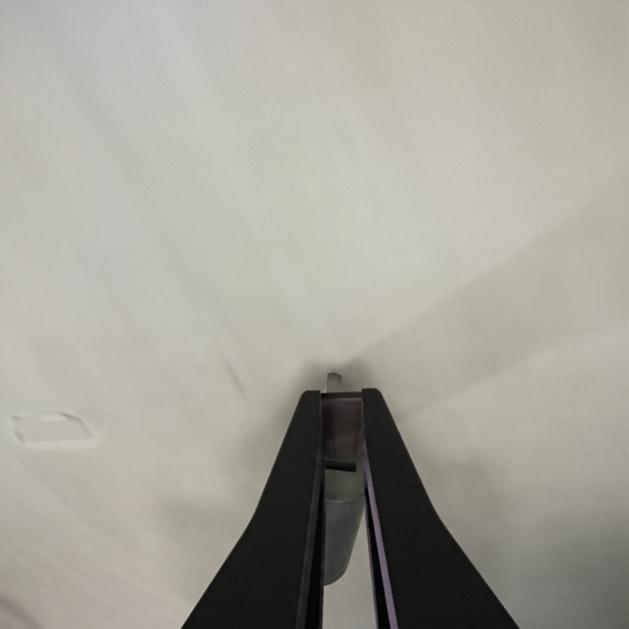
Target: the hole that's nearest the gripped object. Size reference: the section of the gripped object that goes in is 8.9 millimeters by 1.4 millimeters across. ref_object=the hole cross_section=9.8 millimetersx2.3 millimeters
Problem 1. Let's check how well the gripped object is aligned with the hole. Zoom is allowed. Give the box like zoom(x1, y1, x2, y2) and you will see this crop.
zoom(290, 340, 440, 490)
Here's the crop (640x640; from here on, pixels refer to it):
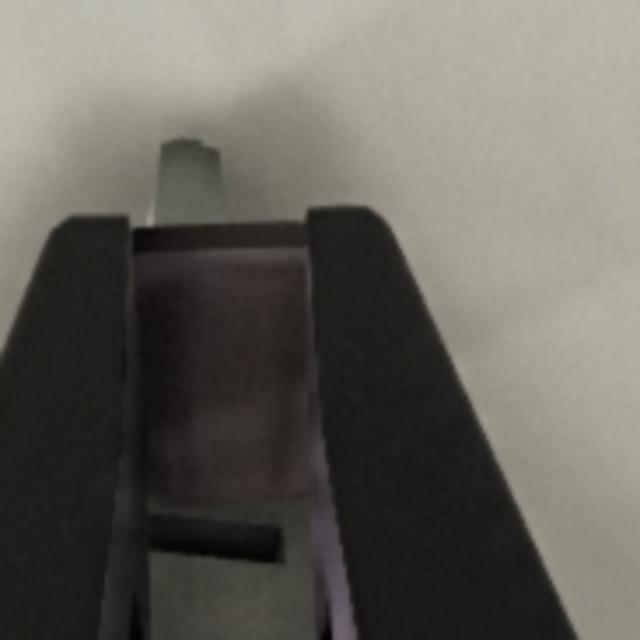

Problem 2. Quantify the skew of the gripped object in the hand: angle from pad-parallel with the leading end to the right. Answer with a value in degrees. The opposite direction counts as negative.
1

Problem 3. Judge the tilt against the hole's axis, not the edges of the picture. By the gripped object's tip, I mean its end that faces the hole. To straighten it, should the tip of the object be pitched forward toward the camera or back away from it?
The tip should be pitched forward toward the camera.

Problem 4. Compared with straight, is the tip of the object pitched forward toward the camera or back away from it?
The tip is pitched back away from the camera.

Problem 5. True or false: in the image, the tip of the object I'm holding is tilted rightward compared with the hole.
True

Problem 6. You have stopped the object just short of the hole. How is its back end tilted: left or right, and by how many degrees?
Left, 10°

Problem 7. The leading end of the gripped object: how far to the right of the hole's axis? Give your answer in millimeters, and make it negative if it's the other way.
1.7

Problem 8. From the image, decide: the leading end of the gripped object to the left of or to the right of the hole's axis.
right
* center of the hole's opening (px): (186, 535)
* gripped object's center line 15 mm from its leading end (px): (217, 308)
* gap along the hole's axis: 3.7 mm
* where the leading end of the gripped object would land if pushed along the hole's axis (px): (220, 540)
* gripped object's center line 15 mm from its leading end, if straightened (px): (281, 278)
